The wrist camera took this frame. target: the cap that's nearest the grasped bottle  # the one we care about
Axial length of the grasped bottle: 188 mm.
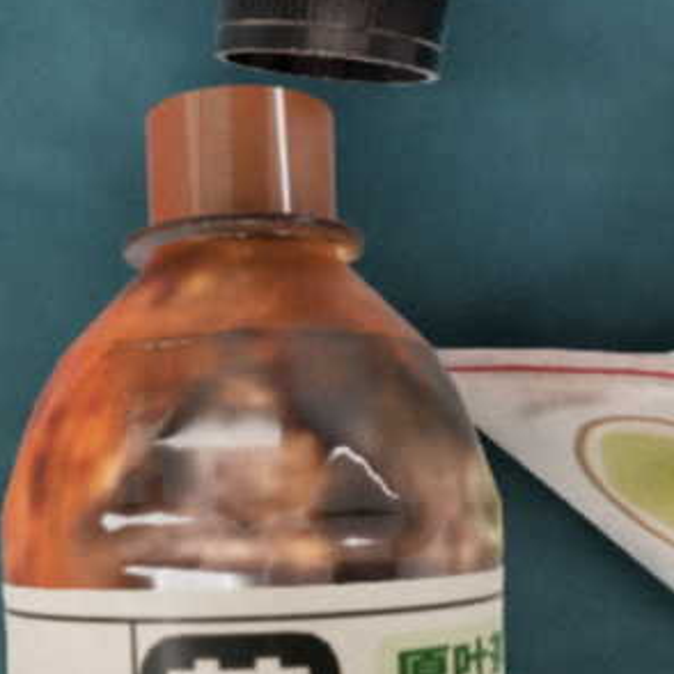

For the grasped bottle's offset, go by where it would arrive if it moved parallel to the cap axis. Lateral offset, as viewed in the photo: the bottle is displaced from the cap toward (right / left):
Left

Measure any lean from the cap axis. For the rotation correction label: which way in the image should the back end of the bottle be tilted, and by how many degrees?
Left, 7°

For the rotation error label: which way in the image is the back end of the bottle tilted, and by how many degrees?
Right, 7°

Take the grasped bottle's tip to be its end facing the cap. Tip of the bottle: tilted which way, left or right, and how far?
7° to the left

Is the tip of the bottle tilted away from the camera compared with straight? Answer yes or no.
yes

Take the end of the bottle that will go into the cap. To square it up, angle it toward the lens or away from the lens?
Toward the lens
